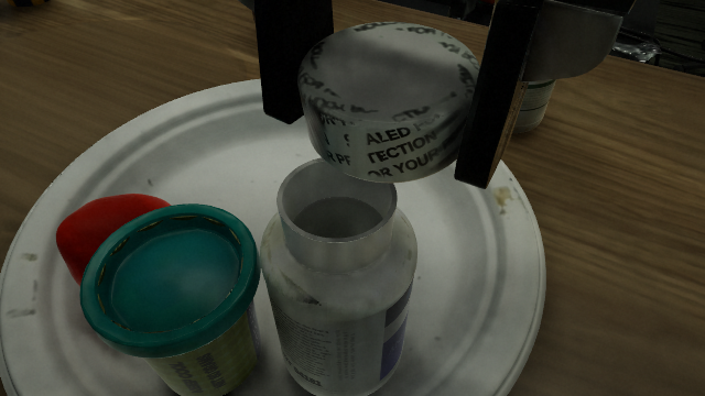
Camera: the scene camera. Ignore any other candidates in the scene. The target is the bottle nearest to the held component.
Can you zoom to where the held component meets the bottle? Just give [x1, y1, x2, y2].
[250, 10, 570, 330]
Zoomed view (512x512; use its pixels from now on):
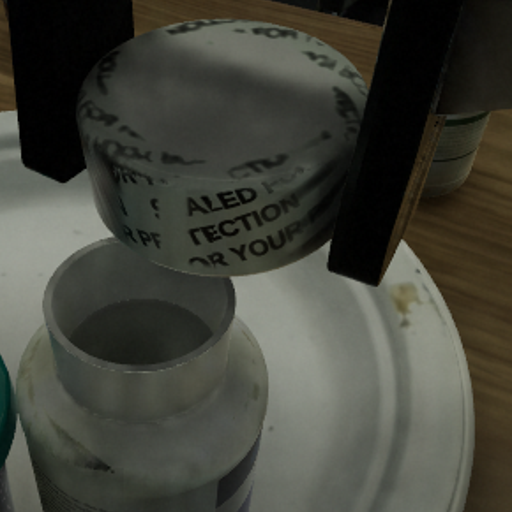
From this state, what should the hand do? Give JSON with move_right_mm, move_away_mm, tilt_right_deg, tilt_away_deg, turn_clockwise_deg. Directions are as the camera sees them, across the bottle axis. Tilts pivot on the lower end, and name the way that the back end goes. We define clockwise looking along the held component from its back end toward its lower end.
{"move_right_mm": -12.6, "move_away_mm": -6.5, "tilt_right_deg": 3, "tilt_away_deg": 3, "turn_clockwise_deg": 0}
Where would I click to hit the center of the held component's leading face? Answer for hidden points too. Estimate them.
[222, 188]
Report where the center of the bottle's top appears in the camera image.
[139, 296]
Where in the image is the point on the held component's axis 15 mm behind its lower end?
[223, 103]
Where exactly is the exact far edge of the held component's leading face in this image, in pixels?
[219, 112]
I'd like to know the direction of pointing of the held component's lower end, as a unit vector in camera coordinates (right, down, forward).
[0.05, 0.65, 0.76]
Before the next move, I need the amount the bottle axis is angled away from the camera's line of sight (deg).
44 degrees
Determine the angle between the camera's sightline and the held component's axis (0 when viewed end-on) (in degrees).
49 degrees
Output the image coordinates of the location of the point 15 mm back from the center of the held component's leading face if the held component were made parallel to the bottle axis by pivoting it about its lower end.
[228, 101]
